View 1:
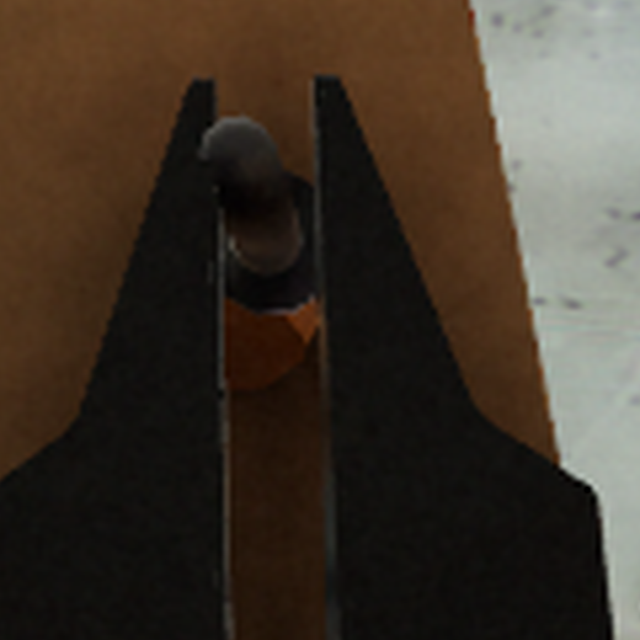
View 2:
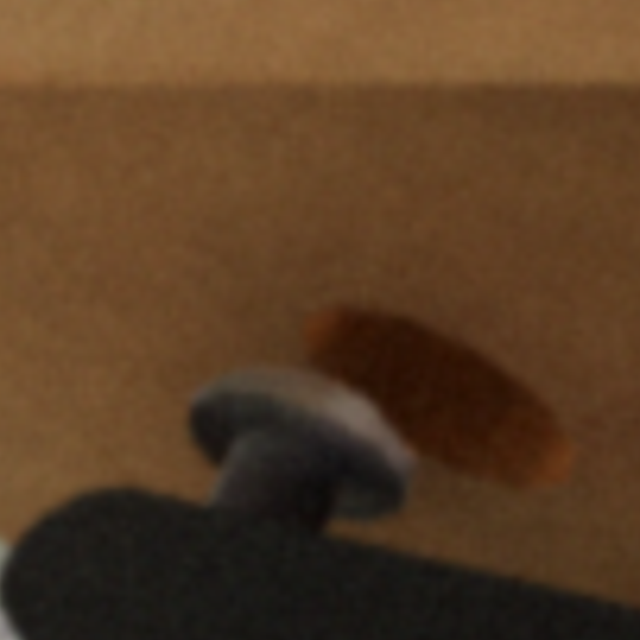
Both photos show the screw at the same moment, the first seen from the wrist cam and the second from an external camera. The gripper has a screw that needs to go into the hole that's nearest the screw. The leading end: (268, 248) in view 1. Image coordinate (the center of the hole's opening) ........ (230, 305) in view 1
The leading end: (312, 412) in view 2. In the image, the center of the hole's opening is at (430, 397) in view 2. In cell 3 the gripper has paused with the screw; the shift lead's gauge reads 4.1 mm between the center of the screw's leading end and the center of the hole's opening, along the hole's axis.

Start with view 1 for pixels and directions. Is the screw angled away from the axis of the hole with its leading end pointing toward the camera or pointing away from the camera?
away
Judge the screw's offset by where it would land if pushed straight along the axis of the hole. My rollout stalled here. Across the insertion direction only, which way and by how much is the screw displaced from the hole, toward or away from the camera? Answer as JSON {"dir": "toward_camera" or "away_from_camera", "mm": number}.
{"dir": "away_from_camera", "mm": 1.9}
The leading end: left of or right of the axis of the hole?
right
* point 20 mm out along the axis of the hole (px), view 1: (216, 155)
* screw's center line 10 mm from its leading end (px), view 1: (265, 207)
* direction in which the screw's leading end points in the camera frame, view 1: [0.04, 0.39, 0.92]
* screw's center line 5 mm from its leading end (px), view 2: (270, 499)
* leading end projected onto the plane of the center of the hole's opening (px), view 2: (364, 346)
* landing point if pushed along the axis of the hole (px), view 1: (270, 276)
